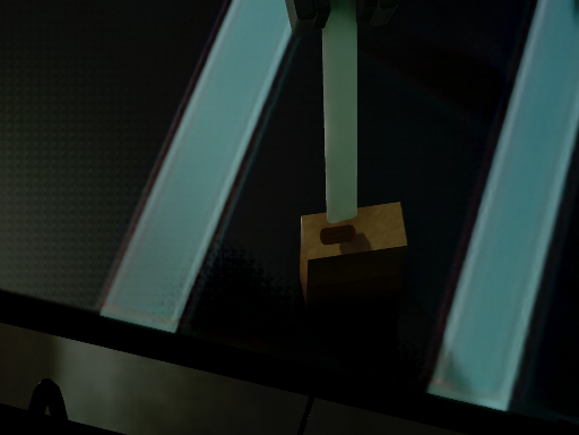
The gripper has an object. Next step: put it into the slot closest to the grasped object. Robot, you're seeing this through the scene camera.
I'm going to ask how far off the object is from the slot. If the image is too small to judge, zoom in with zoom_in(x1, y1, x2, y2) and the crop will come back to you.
zoom_in(270, 160, 390, 280)
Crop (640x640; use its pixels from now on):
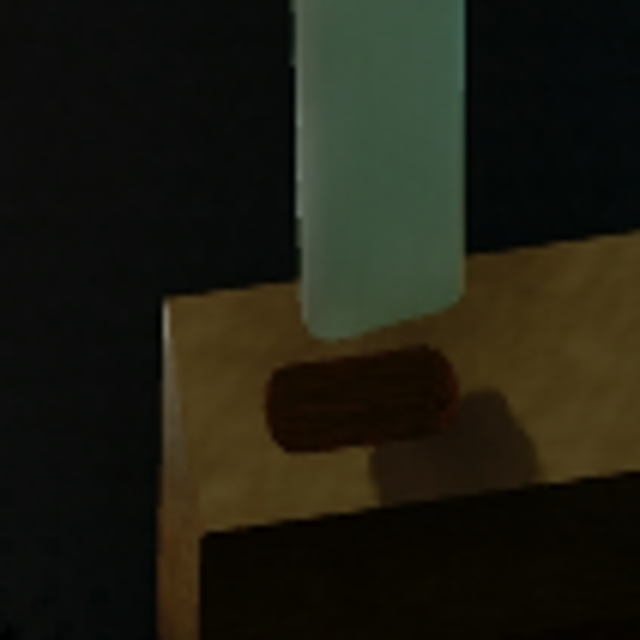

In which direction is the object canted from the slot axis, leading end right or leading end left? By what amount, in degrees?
3 degrees right

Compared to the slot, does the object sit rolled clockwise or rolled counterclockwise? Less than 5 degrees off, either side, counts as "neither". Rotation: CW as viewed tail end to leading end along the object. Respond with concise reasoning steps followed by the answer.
Across its leading end, its midline runs from (303, 321) to (459, 276)
Matched to the slot, that would run from (300, 310) to (462, 287)
So it's rolled about 9° counterclockwise
Answer: Counterclockwise

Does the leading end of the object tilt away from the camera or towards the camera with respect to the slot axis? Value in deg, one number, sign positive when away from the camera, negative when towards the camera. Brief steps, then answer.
If it were straight, the object would be seen about 15° from end-on
It's seen about 31° from end-on
Its tail end leans 31 - 15 = 16° away from the camera, so its leading end points towards the camera
Answer: -16

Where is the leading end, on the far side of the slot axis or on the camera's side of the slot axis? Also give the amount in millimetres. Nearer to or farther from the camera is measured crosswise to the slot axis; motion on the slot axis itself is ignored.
4.3 mm to the far side

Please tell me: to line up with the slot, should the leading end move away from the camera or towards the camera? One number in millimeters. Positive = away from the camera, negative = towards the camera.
-4.3

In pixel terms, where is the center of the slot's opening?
(361, 400)

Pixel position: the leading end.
(381, 299)

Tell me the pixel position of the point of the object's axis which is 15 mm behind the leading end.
(379, 138)

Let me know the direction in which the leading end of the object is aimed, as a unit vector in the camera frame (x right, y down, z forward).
[0.03, 0.51, 0.86]

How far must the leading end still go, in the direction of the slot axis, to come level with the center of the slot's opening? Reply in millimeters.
Unclear from nearly end-on: roughly 0 to 24 mm. A side view would settle it.

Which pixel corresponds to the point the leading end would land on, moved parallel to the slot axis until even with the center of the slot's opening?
(380, 316)
